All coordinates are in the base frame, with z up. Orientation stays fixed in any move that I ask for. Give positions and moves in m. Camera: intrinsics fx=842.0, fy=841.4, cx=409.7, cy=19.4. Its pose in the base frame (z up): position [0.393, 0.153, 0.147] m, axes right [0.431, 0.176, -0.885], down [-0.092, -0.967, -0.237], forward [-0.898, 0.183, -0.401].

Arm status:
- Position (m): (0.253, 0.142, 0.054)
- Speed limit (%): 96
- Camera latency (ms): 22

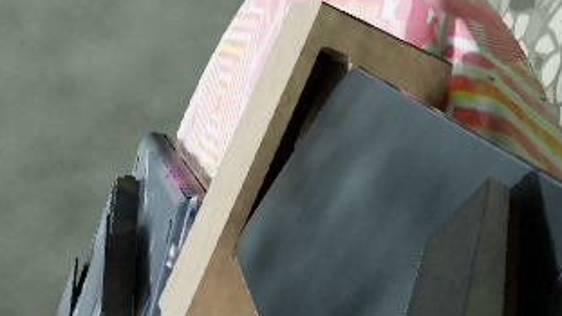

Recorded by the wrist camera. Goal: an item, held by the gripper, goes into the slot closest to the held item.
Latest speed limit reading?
96%

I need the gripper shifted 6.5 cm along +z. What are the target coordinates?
(0.253, 0.142, 0.119)
